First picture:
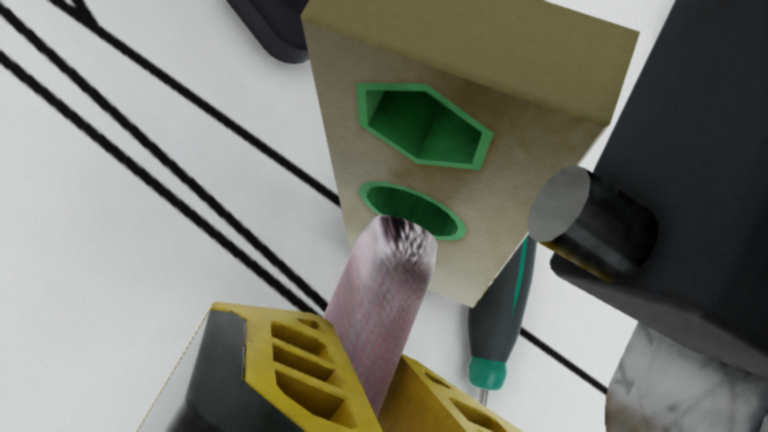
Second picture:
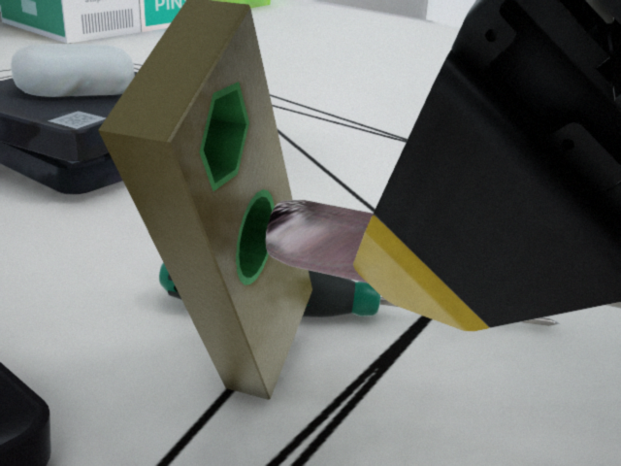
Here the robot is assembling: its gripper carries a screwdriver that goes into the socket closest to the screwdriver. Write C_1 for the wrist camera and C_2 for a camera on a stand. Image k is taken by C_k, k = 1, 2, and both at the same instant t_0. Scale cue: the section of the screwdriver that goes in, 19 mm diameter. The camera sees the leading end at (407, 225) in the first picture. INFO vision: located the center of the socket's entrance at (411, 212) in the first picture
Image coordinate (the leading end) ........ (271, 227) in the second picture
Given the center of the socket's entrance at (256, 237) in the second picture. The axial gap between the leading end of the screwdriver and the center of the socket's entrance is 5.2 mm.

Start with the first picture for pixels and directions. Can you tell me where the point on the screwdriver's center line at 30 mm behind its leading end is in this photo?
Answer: (357, 347)

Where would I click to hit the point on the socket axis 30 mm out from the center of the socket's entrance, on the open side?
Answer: (361, 325)

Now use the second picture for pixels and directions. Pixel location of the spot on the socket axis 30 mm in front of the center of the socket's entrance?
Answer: (355, 257)

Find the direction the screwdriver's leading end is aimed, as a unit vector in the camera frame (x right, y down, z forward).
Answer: [-0.95, -0.19, 0.25]

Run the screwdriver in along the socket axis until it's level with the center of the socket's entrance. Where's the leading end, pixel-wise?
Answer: (254, 224)

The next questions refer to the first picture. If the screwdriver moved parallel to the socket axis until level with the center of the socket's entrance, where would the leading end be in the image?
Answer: (415, 206)

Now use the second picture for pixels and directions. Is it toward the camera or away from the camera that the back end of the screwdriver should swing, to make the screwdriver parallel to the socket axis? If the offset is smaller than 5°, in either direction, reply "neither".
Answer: neither

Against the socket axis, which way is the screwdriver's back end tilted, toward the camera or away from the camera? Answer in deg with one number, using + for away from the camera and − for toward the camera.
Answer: +1.8

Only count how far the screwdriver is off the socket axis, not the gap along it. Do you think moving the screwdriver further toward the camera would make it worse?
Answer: Yes
